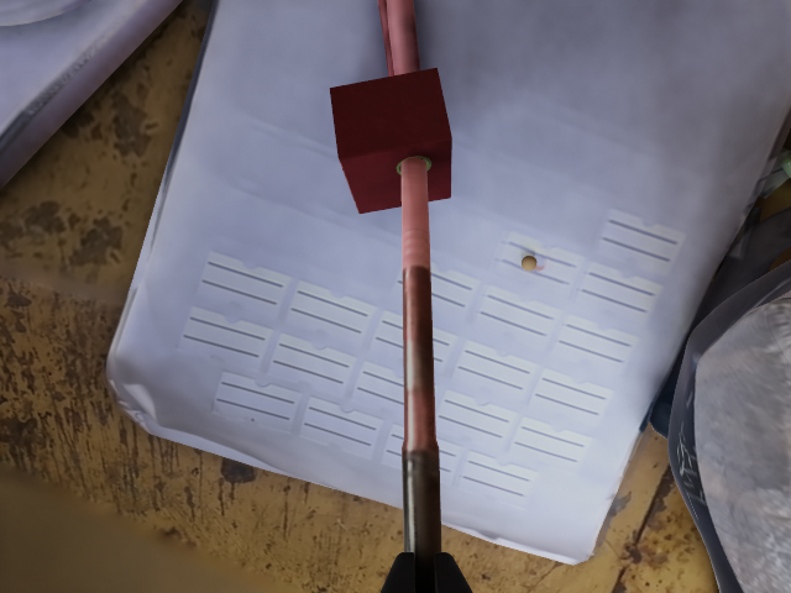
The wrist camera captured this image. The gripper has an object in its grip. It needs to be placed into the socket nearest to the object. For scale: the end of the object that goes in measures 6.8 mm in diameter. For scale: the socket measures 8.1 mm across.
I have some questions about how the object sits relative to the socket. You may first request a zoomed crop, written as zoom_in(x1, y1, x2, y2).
zoom_in(340, 110, 500, 270)
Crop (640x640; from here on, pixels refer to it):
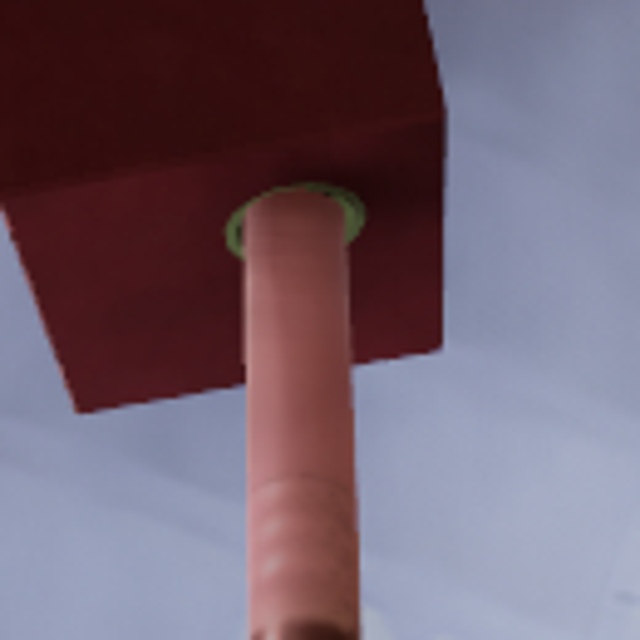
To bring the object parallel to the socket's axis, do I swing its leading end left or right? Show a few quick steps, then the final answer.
Leading end at (294, 206)
30 mm back along its center line: (304, 623)
If it were straight, that would be at (369, 623)
The difference has a component of 64.1 px left
At about 16.31 px/mm, that's 64.1 / 16.31 = 3.9 mm
Its rear end leans asin(3.9 / 30) = 7° that way, so its leading end points right
=> Left
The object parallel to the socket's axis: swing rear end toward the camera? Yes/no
No
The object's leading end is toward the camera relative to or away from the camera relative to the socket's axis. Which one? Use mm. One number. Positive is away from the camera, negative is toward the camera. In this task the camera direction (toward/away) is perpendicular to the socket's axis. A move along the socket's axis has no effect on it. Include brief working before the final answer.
Leading end at (294, 206), socket at (295, 226)
Gap along the axis ≈ 1.3 mm
Pushed straight in, it lands at (291, 189)
Its miss has a component of 36.5 px toward the camera
Scale that way ≈ 8.24 px/mm
Offset = 36.5 / 8.24 = 4.4 mm
=> -4.4
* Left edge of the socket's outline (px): (236, 238)
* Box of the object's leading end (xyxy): [243, 175, 345, 236]
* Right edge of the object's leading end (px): (345, 202)
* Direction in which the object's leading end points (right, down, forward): [-0.01, -0.94, 0.34]
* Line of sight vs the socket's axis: 58°
